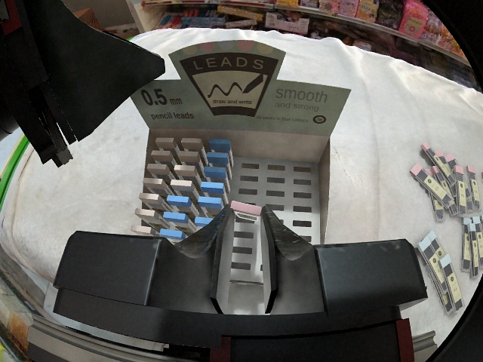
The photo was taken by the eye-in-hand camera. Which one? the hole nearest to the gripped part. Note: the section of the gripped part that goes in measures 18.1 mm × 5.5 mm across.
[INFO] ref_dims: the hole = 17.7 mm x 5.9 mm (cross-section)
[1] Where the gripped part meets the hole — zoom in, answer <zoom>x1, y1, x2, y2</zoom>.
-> <zoom>200, 140, 300, 240</zoom>
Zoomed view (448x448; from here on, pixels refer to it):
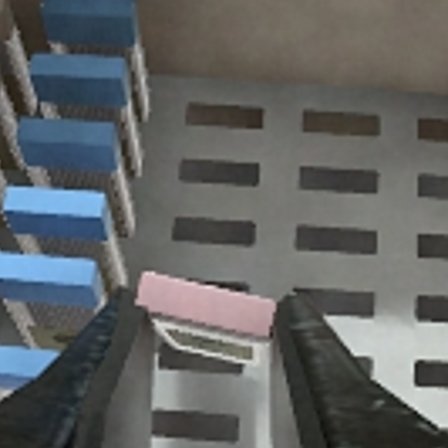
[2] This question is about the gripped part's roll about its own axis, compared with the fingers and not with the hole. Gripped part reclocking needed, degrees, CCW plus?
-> +12°
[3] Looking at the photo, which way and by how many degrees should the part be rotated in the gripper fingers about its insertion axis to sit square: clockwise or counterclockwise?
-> counterclockwise, 12°
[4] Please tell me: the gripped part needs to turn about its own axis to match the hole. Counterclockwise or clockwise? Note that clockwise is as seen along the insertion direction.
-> Counterclockwise
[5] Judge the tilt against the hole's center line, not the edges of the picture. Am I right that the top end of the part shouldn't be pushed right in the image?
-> No
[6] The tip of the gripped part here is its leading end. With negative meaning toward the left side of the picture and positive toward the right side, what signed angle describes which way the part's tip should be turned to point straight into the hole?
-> -2°
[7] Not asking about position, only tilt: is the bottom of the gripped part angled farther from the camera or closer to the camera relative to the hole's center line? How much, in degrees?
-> Farther, 13°
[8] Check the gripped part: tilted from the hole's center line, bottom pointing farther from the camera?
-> Yes
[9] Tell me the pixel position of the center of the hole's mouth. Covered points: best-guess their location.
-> [201, 358]
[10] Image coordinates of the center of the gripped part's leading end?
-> [220, 344]
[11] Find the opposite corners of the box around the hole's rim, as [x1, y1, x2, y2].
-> [156, 341, 246, 376]
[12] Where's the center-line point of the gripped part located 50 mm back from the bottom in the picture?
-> [211, 321]
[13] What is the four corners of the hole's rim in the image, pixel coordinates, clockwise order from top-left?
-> [159, 341], [246, 348], [243, 376], [156, 369]
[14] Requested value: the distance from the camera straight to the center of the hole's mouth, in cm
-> 22.1 cm
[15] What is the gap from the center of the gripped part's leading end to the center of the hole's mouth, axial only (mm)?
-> 8.1 mm
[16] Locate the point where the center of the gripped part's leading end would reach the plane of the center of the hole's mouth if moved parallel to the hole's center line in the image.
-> [221, 356]
